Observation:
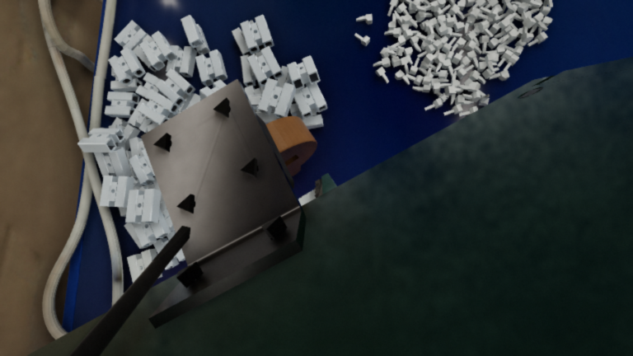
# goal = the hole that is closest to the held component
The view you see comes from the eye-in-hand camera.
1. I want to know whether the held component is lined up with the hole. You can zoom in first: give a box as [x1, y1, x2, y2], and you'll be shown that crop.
[250, 120, 350, 220]
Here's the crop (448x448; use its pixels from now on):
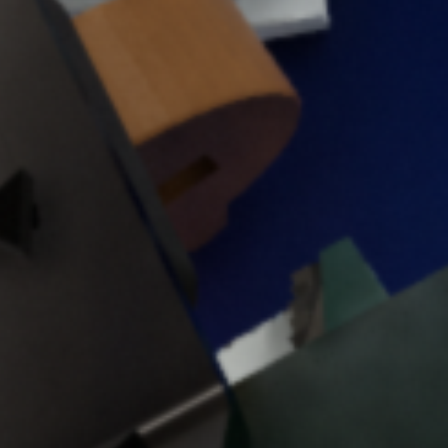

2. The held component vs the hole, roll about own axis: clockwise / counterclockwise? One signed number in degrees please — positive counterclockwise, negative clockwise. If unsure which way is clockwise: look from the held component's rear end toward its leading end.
2

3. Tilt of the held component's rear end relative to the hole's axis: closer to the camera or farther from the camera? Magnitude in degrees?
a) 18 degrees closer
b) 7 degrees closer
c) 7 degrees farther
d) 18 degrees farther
b

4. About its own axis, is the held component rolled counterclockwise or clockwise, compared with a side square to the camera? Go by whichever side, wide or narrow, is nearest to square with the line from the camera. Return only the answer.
Counterclockwise

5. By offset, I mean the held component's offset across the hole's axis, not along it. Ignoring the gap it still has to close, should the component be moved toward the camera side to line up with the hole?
No

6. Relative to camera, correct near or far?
Far

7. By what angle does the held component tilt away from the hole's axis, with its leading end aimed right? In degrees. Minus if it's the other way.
5

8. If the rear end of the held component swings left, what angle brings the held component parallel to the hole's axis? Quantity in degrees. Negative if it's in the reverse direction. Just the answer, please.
-5
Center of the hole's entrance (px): (144, 208)
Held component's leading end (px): (251, 339)
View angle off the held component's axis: 74 degrees
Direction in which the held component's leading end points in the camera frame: [-0.45, -0.84, 0.31]

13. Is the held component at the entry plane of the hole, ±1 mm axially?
No
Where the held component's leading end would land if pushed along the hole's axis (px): (154, 188)
